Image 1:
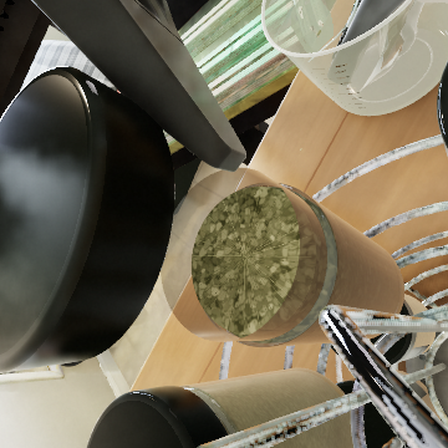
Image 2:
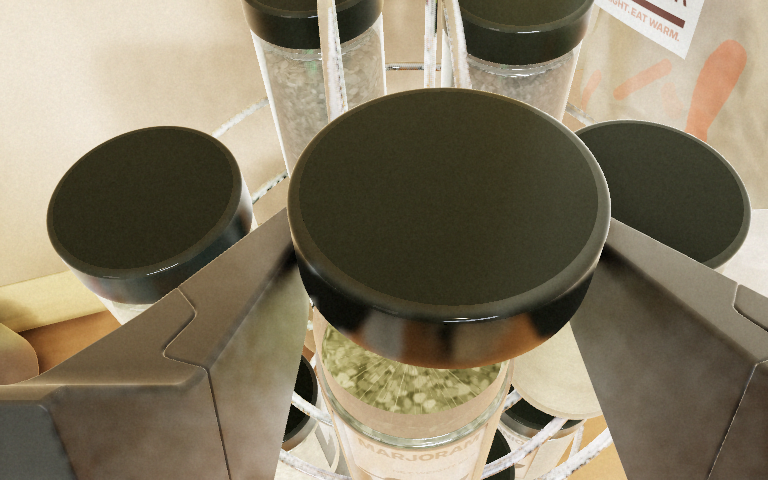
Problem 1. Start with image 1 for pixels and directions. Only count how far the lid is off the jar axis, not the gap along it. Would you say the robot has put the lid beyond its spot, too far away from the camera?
Yes

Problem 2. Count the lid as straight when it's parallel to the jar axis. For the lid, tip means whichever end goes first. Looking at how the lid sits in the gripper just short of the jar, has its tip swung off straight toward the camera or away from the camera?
Its tip has swung 4° away from the camera.

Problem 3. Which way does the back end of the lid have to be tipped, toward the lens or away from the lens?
Away from the lens

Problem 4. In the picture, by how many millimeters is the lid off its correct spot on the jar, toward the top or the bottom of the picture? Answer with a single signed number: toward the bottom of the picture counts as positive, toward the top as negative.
+2.2 mm

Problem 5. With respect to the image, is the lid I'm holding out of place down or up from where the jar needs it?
down

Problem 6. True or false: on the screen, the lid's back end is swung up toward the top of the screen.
False
